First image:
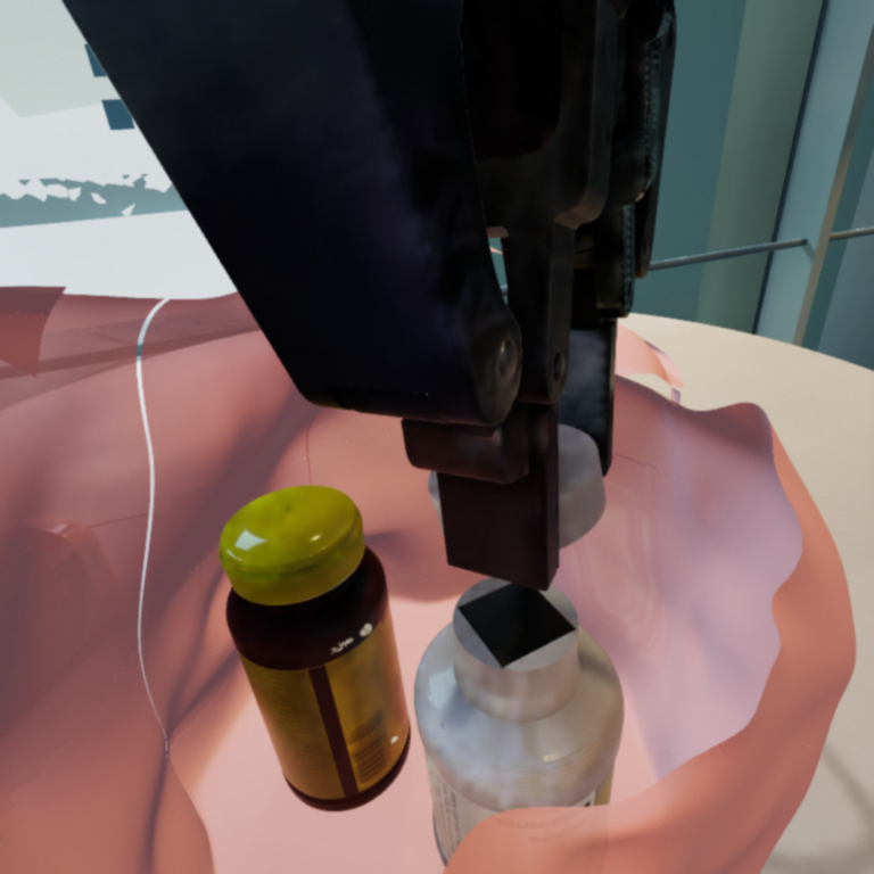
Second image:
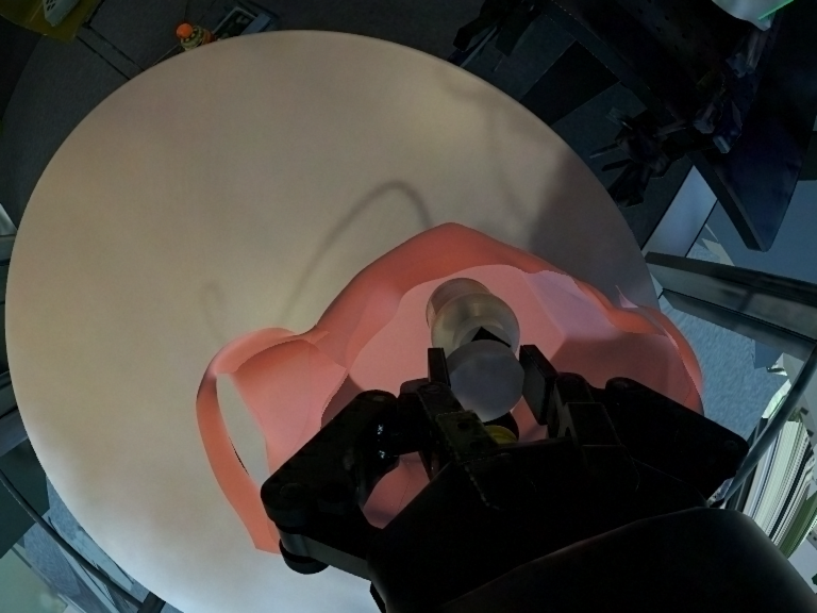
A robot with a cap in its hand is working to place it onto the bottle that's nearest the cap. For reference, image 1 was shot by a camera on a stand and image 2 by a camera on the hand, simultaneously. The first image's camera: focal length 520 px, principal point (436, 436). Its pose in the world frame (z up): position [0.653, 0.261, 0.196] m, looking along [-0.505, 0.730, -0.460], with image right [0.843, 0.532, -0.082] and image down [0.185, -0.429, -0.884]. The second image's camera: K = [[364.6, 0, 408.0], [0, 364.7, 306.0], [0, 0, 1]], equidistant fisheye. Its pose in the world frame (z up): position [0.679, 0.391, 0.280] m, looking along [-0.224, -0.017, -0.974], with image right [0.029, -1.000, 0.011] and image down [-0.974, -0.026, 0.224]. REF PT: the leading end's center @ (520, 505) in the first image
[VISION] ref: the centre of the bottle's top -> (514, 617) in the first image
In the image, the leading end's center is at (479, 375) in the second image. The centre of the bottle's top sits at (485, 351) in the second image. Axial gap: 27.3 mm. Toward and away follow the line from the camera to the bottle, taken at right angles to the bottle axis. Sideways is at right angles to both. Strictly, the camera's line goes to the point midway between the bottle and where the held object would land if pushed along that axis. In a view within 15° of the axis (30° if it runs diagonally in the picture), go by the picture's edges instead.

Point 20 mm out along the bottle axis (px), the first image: (513, 554)
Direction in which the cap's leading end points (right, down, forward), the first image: [0.27, 0.87, 0.40]
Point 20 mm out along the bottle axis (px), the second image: (493, 365)
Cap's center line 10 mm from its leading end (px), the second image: (484, 387)
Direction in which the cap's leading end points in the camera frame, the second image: [-0.07, -0.40, 0.91]
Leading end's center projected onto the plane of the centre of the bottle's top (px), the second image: (469, 355)
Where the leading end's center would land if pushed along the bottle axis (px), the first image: (521, 591)
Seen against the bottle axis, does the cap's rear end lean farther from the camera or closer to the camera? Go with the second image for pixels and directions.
Farther
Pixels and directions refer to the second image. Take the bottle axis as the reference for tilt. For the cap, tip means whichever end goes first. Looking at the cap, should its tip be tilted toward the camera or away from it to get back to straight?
away
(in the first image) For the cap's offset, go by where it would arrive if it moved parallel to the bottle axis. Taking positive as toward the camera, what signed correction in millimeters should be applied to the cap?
+8.8 mm
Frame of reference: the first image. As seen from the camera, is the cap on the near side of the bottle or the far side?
far
